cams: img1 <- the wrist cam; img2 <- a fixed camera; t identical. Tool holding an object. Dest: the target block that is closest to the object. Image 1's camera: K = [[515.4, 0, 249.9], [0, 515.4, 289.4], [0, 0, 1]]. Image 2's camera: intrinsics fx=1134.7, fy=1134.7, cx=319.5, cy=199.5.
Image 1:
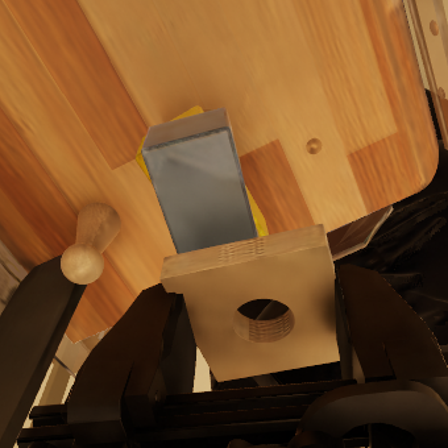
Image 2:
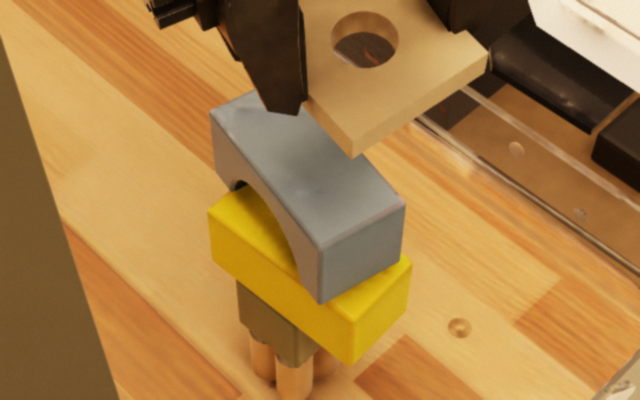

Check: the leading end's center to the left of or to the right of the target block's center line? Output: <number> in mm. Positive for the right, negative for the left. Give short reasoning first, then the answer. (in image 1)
Leading end at (264, 298), target block at (210, 223)
Gap along the axis ≈ 39.3 mm
Pushed straight on, it lands at (252, 238)
Its miss has a component of 40.1 px to the right
Scale that way ≈ 2.89 px/mm
Offset = 40.1 / 2.89 = 13.9 mm
=> 13.9
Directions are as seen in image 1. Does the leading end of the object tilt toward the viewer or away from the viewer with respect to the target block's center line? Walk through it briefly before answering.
Leading end at (264, 298)
10 mm back along its center line: (264, 323)
If it were straight, that would be at (268, 318)
The difference has a component of 4.9 px away from the viewer
At about 3.03 px/mm, that's 4.9 / 3.03 = 1.6 mm
Its tail end leans asin(1.6 / 10) = 9° that way, so its leading end points toward the viewer
=> toward
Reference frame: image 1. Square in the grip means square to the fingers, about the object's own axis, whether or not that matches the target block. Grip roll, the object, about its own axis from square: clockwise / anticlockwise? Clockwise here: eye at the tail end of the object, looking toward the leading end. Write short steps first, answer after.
Across its leading end, its midline runs from (194, 314) to (338, 281)
Square in the fingers, that would run from (190, 304) to (339, 292)
So it's rolled about 10° anticlockwise
=> anticlockwise
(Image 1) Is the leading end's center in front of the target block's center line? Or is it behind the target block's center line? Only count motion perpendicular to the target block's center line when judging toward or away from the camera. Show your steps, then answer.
Image 1: leading end at (264, 298), target block at (210, 223)
Image 2: leading end at (364, 58), target block at (304, 154)
Let g be the gap along the axis, d the offset away from image 1's camera, and s the offset to the right in image 1
s ≈ 13.9 mm
In image 1 it looks 21.5 mm out along the axis: 0.41 g + 0.91 d - 0.09 s = 21.5
In image 2 it looks 24.4 mm out along the axis: 0.64 g - 0.7 d + 0.32 s = 24.4
Solving: g = 39.2 mm, d = 7.3 mm
=> behind
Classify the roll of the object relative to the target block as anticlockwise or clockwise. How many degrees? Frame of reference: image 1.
anticlockwise, 4 deg
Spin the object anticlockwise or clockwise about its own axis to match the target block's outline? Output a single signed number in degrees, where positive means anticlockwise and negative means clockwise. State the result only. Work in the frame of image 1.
-4
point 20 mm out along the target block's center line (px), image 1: (211, 250)
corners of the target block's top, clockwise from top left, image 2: (206, 108), (291, 68), (408, 202), (319, 250)
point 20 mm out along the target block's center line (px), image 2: (304, 107)
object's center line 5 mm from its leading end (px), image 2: (365, 47)
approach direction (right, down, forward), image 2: [-0.01, 0.60, 0.80]
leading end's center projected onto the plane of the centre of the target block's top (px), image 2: (359, 156)
